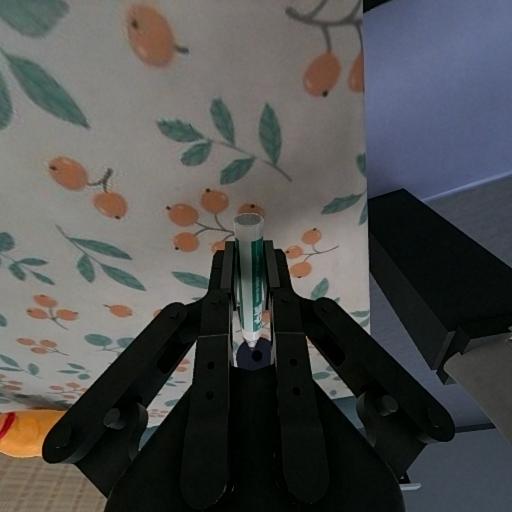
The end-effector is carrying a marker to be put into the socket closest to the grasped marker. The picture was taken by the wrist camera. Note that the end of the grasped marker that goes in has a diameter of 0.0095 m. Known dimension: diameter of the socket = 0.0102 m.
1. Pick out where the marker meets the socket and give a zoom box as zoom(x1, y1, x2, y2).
zoom(200, 280, 300, 380)
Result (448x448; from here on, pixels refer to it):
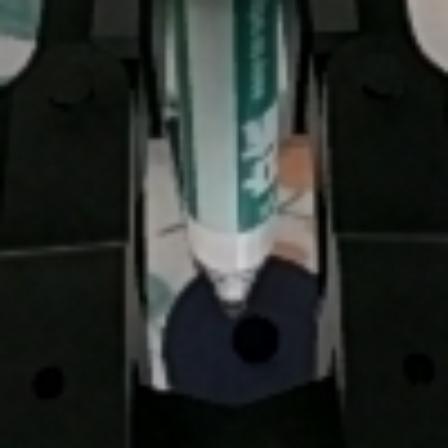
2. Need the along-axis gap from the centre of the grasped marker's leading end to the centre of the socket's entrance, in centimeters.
1.21 cm
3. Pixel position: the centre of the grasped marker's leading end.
[233, 310]
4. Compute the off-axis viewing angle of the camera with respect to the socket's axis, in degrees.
25.3°
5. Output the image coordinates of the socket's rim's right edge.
[279, 337]
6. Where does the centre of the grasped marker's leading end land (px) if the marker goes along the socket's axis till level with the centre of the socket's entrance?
[235, 338]
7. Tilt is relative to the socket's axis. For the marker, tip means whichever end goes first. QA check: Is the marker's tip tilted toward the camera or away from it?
The tip is tilted 3.7° toward the camera.
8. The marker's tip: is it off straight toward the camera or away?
Toward, by 3.7°.
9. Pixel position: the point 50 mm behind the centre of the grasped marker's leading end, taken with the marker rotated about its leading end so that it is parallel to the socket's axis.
[223, 163]
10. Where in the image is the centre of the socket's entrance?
[255, 338]
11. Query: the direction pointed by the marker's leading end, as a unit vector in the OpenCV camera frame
[0.01, 0.80, 0.59]
